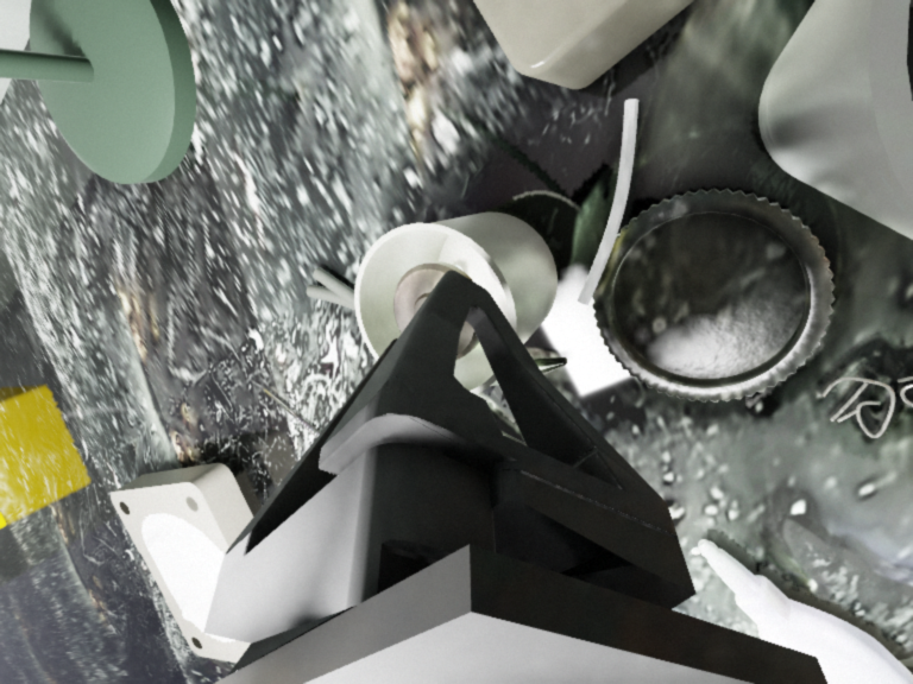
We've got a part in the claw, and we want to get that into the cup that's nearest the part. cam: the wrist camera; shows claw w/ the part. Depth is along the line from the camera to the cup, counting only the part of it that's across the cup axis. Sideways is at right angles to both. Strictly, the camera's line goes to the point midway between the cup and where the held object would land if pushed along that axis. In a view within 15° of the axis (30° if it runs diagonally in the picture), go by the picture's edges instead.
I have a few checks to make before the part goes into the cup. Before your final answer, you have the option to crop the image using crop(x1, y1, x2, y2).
crop(250, 100, 590, 440)
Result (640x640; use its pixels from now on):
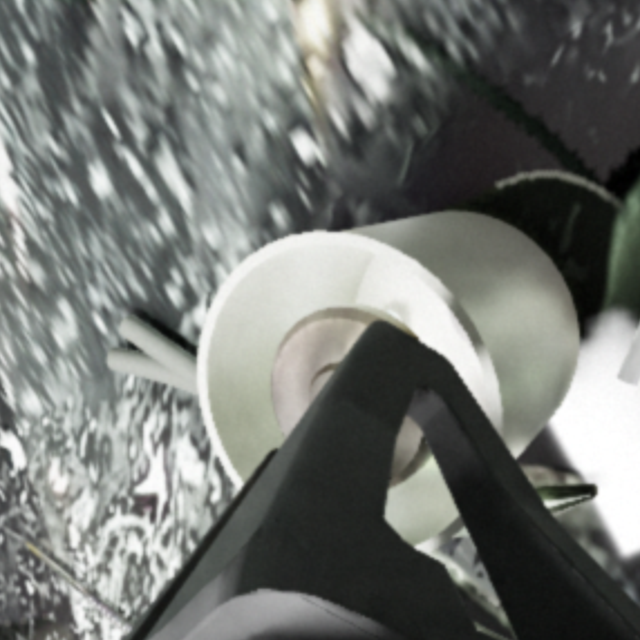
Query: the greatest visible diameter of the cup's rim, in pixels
324
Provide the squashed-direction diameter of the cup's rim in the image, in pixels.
267
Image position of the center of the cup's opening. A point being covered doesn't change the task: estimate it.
(339, 406)
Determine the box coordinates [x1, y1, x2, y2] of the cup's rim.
[206, 243, 491, 553]
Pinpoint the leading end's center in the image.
(362, 395)
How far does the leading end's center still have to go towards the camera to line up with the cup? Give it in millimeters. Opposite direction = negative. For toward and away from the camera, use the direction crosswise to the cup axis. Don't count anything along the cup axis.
-9
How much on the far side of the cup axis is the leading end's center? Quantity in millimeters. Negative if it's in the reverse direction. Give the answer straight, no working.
-9
